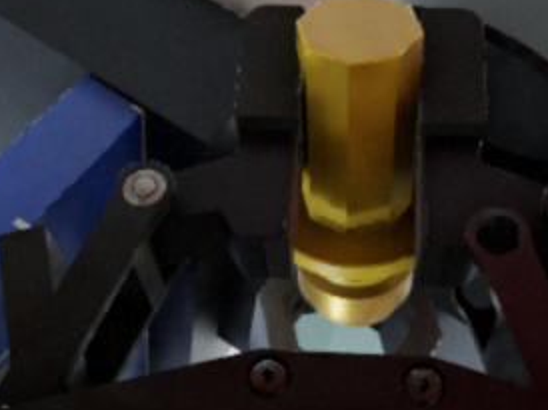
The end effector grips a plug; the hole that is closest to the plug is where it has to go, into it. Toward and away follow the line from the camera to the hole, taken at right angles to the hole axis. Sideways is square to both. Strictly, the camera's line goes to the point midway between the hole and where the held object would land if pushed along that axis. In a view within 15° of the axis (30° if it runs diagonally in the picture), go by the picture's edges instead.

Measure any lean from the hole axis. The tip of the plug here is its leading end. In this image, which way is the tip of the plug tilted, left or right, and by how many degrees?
Right, 12 degrees
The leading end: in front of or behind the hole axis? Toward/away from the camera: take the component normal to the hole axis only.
behind
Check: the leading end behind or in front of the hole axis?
behind
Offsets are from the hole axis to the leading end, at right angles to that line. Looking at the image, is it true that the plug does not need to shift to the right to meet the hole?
No
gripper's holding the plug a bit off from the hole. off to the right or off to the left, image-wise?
to the left
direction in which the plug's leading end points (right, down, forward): [0.05, 0.71, 0.70]
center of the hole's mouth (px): (351, 313)
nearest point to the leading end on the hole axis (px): (354, 303)
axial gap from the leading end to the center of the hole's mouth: 4 mm
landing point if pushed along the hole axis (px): (350, 302)
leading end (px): (354, 292)
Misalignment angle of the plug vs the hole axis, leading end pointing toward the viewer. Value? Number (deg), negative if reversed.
9
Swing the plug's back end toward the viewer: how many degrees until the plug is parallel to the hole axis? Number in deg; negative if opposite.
9
